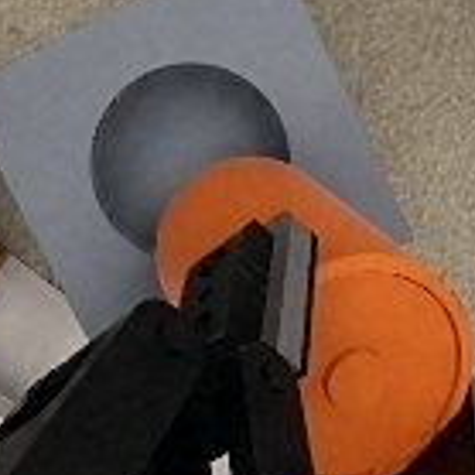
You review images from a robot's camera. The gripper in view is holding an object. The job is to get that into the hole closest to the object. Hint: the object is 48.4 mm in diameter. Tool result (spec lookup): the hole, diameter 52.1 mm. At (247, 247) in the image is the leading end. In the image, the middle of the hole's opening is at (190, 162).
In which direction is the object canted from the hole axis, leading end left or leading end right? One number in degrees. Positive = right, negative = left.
-8
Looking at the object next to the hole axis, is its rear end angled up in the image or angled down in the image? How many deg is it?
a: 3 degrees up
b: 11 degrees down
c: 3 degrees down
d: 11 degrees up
b
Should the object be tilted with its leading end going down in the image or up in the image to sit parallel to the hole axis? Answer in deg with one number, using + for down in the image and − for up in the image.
11
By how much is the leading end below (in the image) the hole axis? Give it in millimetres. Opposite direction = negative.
22
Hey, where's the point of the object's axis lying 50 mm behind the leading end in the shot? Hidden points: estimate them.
(306, 318)
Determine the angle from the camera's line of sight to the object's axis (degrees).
23 degrees
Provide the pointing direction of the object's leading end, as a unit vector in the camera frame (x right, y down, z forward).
[-0.28, -0.36, 0.89]
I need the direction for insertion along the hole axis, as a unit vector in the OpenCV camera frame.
[-0.15, -0.18, 0.97]
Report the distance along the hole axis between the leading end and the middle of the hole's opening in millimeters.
Unclear when looking along the axis: roughly 0 to 26 mm. A look from the side would settle it.
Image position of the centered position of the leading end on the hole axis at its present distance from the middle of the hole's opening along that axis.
(192, 163)
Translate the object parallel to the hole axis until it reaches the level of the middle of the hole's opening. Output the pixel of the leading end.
(244, 244)
